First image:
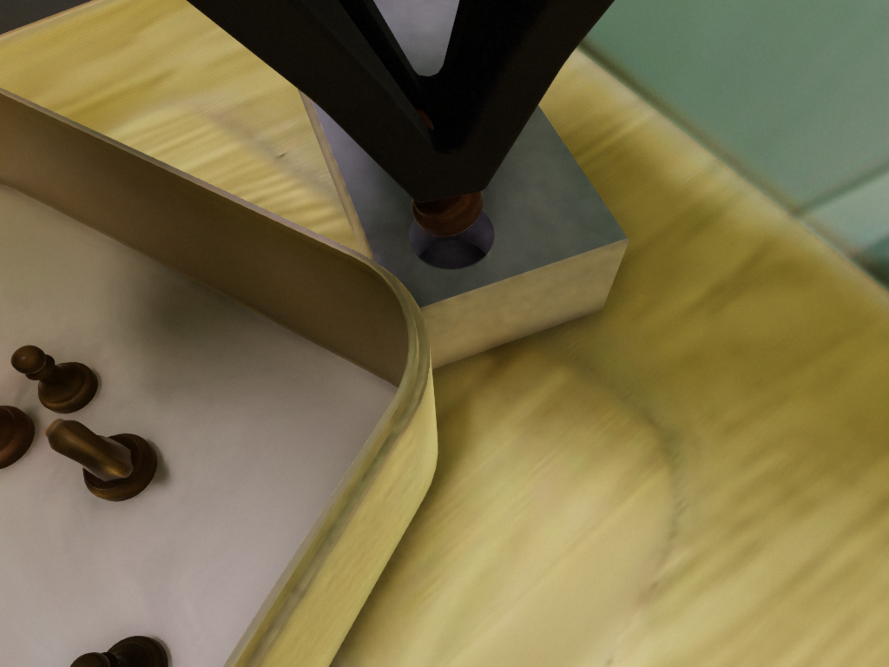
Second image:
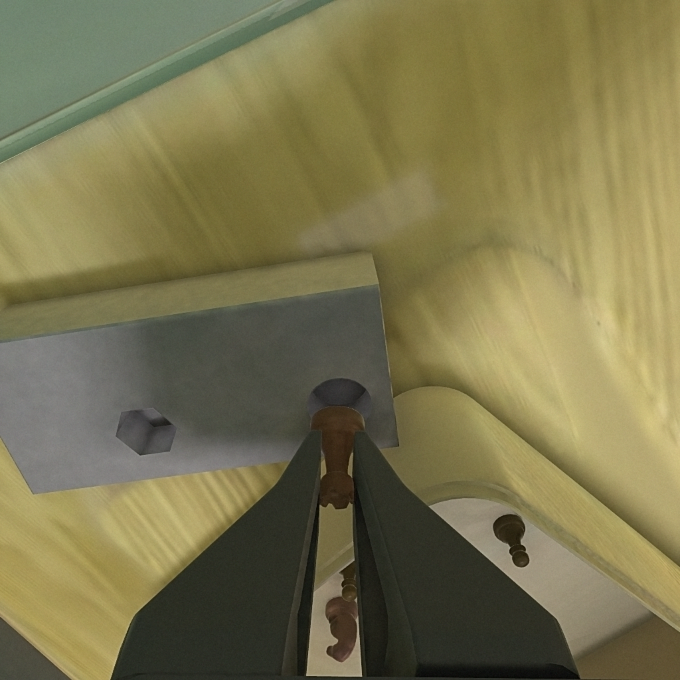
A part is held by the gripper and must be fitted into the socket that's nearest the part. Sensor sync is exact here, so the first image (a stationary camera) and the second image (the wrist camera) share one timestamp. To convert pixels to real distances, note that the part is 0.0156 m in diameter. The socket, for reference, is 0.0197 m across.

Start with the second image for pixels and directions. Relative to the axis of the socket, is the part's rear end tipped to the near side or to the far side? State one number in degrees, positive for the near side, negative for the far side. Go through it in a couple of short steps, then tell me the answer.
If it were straight, the part would be seen about 36° from end-on
It's seen about 55° from end-on
Its rear end leans 55 - 36 = 19° to the far side, so its leading end points to the near side
Answer: -19
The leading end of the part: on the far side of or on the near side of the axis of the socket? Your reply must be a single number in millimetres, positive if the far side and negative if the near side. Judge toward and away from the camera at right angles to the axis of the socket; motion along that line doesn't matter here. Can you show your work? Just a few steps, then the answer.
The second image: leading end at (337, 421), socket at (339, 405)
The first image: leading end at (450, 208), socket at (451, 234)
Let g be the gap along the axis, d the offset away from the second image's camera, and s the offset to the right in the second image
s ≈ -0.8 mm
In the second image it looks 4.4 mm out along the axis: 0.57 g + 0.82 d = 4.4
In the first image it looks 5.6 mm out along the axis: 0.62 g - 0.16 d - 0.76 s = 5.6
Solving: g = 8.0 mm, d = -0.2 mm
Answer: -0.2
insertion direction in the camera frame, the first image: [0.03, 0.49, 0.87]
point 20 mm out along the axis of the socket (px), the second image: (340, 448)
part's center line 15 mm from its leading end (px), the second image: (337, 467)
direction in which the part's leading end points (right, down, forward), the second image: [0.00, -0.72, 0.69]
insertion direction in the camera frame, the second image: [-0.02, -0.46, 0.89]
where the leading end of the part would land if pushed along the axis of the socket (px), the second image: (337, 405)
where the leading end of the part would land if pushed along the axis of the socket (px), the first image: (451, 231)
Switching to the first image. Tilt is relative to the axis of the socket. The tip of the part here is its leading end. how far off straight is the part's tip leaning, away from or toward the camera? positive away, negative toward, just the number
+3°
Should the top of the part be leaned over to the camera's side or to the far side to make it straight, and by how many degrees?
To the far side, 3 degrees.
